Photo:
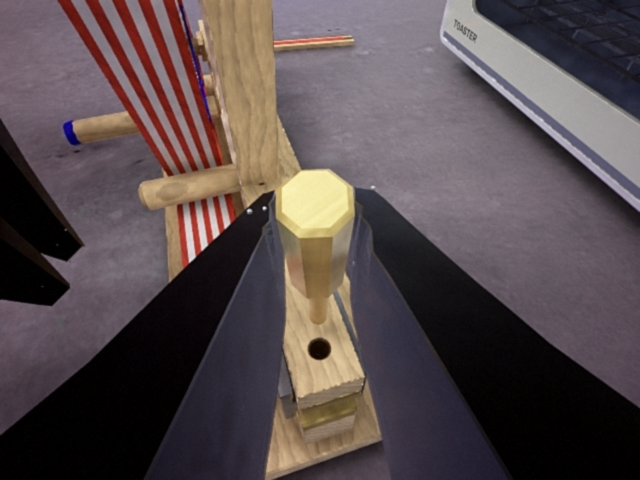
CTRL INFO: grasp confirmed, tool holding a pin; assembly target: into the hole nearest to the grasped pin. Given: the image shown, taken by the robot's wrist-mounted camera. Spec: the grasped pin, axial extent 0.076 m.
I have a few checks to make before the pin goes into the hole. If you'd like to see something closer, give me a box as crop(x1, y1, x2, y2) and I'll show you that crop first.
crop(250, 230, 400, 380)
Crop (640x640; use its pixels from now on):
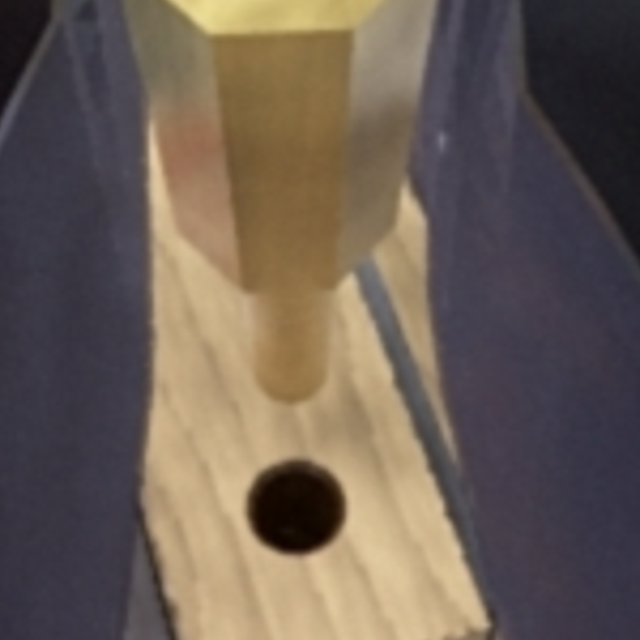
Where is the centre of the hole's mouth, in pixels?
[296, 506]
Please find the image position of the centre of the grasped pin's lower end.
[290, 368]
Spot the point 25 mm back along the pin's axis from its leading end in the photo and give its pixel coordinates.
[287, 279]
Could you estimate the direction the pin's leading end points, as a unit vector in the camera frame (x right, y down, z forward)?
[0.00, 0.41, 0.91]
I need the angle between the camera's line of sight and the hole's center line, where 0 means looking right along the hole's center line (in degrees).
24
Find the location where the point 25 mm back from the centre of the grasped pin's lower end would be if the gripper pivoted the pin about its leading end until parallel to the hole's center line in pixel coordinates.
[287, 183]
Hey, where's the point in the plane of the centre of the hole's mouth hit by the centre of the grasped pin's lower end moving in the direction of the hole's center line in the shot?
[290, 404]
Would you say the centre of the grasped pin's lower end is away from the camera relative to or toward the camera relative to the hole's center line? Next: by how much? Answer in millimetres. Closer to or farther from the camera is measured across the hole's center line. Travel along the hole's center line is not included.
9 mm away
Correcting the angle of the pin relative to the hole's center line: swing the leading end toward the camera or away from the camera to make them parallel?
toward
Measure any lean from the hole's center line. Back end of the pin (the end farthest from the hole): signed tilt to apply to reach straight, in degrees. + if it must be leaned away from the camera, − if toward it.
16°
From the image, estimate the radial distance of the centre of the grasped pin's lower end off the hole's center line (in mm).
9
